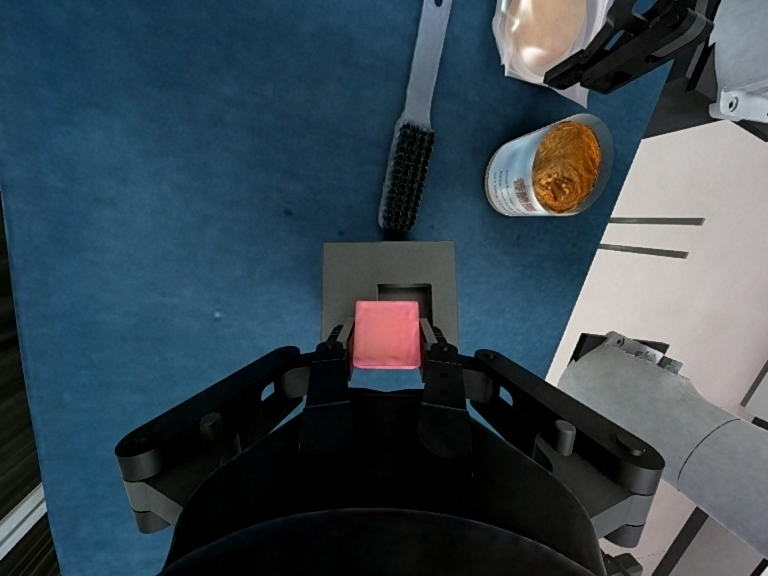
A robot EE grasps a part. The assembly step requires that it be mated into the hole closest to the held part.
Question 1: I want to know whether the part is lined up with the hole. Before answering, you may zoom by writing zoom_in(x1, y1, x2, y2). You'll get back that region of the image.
zoom_in(290, 220, 460, 390)
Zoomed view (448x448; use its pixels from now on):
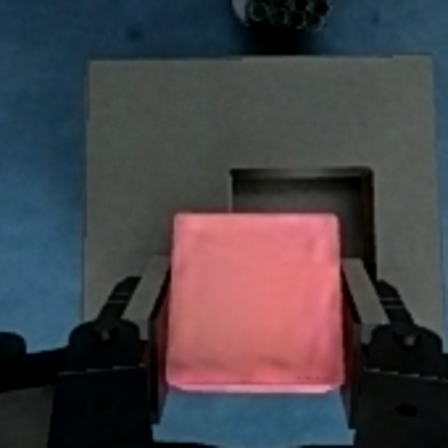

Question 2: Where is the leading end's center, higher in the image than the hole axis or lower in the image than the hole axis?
lower

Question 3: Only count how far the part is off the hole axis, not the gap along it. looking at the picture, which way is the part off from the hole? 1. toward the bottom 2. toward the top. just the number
1

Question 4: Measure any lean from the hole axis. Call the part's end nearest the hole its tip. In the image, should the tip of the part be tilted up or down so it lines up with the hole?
up

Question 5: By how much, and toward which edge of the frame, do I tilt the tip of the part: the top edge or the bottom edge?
13° toward the top edge

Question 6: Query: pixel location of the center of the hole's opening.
x=301, y=240

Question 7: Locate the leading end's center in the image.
x=255, y=319

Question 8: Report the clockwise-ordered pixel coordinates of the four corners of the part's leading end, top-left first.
x=189, y=251, x=322, y=252, x=326, y=392, x=183, y=390

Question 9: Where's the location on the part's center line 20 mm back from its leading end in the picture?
x=255, y=306

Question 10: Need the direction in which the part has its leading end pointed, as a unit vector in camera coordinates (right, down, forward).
[0.01, 0.35, 0.94]

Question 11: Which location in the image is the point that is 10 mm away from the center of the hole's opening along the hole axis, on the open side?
x=303, y=239

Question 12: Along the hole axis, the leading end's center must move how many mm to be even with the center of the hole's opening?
Can't tell exactly when looking along the axis: probably 0 to 17 mm. A side view would help.

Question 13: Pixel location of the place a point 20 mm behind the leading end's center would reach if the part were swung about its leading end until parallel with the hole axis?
x=253, y=327

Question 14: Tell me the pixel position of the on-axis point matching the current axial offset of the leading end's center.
x=302, y=239

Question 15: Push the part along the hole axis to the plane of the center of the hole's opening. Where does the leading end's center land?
x=255, y=317
